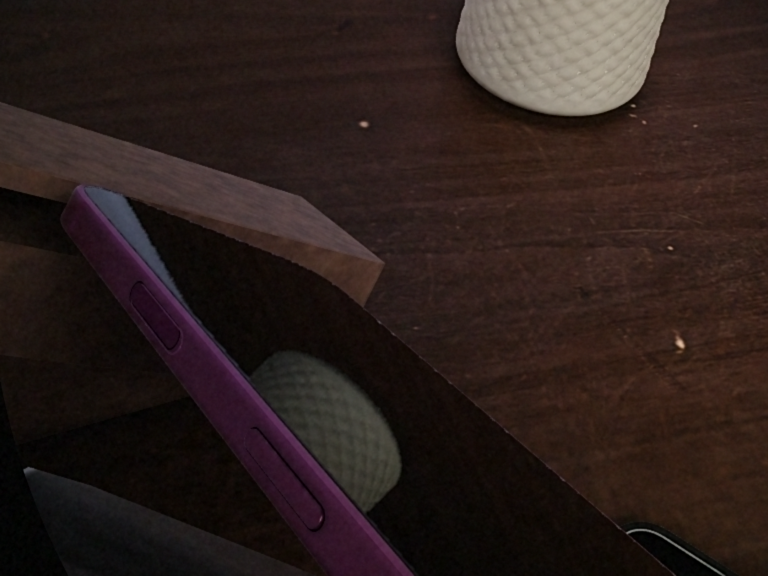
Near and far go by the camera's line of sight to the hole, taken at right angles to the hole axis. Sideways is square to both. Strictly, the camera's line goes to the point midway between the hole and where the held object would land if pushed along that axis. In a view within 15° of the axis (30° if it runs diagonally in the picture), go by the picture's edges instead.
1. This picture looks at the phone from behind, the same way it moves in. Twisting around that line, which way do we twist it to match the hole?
Counterclockwise.
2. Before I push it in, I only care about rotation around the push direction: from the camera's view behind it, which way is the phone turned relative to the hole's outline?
Clockwise
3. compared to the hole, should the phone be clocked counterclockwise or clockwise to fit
counterclockwise
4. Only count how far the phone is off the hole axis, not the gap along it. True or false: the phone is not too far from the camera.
True
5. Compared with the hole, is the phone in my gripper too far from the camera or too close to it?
It's too close to the camera.
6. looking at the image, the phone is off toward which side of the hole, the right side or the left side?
the right side
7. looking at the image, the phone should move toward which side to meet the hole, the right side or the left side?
the left side
